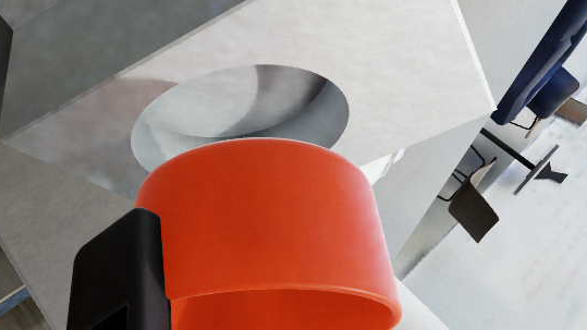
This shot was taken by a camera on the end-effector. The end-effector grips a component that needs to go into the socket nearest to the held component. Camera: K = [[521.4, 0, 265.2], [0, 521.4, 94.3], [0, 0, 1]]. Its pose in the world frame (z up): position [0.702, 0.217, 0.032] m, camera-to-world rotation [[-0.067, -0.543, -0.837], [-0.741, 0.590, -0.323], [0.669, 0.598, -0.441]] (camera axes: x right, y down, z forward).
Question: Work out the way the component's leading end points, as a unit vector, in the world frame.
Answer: [-0.07, -0.63, -0.77]

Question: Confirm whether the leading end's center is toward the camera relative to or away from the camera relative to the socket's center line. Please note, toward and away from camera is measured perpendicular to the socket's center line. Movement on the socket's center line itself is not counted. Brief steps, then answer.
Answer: Leading end at (254, 192), socket at (243, 136)
Gap along the axis ≈ 20.7 mm
Pushed straight in, it lands at (242, 125)
Its miss has a component of 10.2 px toward the camera
Scale that way ≈ 1.9 px/mm
Offset = 10.2 / 1.9 = 5.4 mm
So: toward

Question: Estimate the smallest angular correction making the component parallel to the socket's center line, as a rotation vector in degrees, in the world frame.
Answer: [8, -1, 0]

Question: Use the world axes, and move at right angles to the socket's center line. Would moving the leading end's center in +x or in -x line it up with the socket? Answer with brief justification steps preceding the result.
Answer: Move right ≈ -0.4 mm, along [-0.02, -0.85, 0.53]
Move away from the camera ≈ 5.3 mm, along [-1.00, 0.04, 0.04]
x: -0.4 × -0.02 + 5.3 × -1.0 = -5.3 mm
So: -x

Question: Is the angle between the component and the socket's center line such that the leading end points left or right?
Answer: right

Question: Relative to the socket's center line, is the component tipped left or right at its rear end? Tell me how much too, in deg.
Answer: left, 8°
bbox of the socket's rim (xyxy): [131, 64, 348, 188]
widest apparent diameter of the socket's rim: 221 px
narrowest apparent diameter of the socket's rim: 118 px
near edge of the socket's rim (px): (230, 67)
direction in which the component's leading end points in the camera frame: [-0.05, -0.80, 0.60]
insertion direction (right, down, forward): [-0.18, -0.79, 0.59]
